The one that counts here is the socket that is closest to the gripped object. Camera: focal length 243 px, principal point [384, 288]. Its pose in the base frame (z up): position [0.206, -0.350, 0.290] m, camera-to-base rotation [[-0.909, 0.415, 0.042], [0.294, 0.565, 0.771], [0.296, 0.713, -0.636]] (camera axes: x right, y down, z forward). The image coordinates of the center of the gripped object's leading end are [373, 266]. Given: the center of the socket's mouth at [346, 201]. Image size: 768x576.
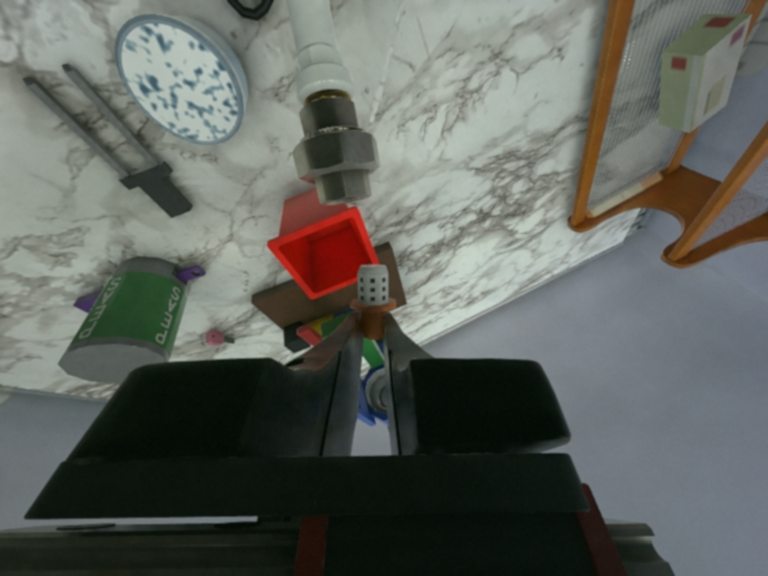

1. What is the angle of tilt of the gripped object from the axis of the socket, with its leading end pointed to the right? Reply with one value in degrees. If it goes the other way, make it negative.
10
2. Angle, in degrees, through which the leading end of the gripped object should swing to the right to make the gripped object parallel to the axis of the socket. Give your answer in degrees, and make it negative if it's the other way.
-10
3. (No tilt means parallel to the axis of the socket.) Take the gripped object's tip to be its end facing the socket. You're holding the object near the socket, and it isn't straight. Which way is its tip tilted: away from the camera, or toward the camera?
away
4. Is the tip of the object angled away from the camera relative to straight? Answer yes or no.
yes
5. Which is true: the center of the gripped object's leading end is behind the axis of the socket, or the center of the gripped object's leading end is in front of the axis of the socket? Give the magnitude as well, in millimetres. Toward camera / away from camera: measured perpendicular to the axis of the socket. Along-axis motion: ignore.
Hard to tell from this view: somewhere between 21.0 mm in front and 7.0 mm behind. I'd look again from closer, or from another side.
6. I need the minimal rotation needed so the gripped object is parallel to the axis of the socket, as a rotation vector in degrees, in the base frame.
[-5, -5, 9]
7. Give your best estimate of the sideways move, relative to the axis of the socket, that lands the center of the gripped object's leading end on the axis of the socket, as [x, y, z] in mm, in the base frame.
[7.1, 0.4, -3.9]
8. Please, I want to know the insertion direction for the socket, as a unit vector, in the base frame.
[-0.25, -0.80, -0.54]
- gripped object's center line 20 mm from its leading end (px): [373, 300]
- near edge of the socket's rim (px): [345, 199]
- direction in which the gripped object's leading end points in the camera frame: [0.00, -0.98, -0.20]
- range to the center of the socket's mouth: 13.9 cm
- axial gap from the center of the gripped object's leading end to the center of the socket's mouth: 36.4 mm
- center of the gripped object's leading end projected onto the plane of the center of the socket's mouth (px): [360, 198]
